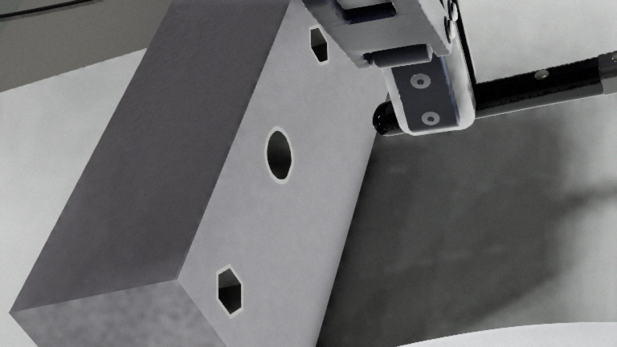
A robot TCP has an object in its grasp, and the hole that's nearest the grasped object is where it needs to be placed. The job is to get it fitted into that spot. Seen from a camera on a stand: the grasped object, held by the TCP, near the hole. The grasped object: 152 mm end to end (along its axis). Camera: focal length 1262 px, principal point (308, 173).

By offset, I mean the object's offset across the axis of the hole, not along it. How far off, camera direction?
1 mm too close to the camera.
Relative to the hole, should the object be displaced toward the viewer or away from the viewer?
Away from the viewer
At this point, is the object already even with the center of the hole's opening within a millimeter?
no
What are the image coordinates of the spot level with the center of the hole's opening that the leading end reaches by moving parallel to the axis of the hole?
(275, 145)
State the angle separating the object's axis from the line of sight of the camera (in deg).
77°
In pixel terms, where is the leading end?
(373, 121)
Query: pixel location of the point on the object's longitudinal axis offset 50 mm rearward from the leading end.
(537, 87)
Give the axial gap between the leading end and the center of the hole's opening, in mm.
35 mm
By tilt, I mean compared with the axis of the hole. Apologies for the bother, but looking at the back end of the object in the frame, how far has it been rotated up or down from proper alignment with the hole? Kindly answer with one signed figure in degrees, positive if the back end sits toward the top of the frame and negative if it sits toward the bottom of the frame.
-2°
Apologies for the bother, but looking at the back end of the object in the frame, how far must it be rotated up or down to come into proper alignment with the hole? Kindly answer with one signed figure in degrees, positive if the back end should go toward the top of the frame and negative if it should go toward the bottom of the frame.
+2°
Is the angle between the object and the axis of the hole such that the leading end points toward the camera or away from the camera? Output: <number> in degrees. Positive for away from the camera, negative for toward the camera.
-10
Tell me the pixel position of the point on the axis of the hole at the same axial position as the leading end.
(376, 131)
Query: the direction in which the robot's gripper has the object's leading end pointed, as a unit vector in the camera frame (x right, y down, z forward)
[-0.94, 0.18, 0.29]
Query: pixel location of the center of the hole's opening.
(279, 155)
